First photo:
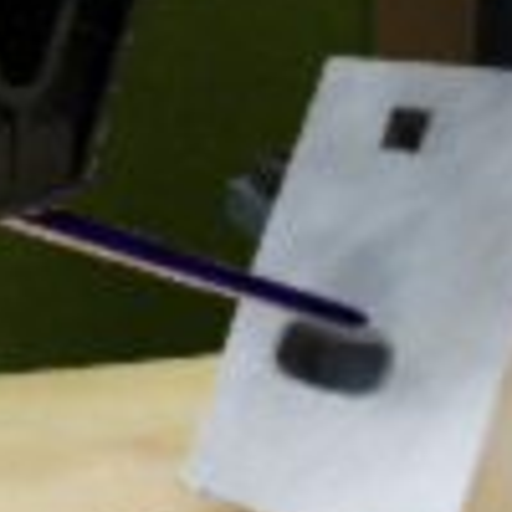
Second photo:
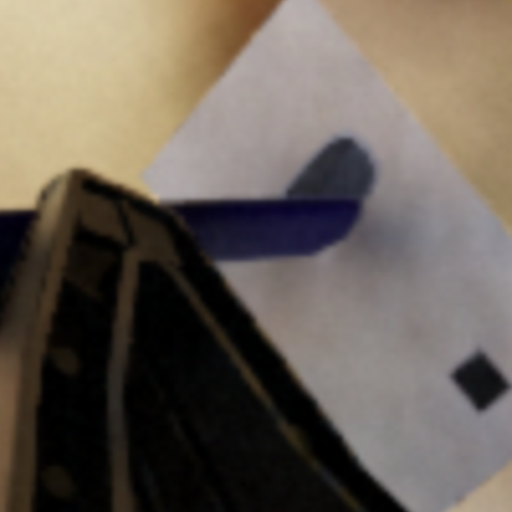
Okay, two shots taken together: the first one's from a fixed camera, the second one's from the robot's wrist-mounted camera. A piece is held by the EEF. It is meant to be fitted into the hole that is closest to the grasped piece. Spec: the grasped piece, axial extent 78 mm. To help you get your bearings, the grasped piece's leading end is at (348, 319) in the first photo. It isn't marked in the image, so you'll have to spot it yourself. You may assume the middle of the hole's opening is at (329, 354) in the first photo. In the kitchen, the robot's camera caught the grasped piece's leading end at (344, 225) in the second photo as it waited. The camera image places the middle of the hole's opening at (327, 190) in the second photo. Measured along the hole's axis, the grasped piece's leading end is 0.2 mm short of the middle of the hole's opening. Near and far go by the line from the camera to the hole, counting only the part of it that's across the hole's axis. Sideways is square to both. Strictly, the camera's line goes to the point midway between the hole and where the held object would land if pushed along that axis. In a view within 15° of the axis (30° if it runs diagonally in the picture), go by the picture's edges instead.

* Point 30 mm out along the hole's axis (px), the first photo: (188, 276)
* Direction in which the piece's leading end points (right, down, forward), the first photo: [0.57, 0.25, 0.78]
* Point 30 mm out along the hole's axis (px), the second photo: (187, 244)
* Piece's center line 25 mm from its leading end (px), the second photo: (236, 232)
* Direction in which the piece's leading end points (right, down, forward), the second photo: [0.56, -0.02, 0.83]
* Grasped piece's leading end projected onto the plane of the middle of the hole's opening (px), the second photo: (344, 224)
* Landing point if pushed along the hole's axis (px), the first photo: (349, 319)
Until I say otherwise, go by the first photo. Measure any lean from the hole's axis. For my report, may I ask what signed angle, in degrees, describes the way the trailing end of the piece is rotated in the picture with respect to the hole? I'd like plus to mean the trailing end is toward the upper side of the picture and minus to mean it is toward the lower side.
-9°
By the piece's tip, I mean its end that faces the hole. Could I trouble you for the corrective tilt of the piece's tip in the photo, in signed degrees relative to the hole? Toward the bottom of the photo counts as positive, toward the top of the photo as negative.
+9°
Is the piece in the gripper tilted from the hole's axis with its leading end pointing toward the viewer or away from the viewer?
Toward
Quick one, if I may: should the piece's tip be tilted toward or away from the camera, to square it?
Away
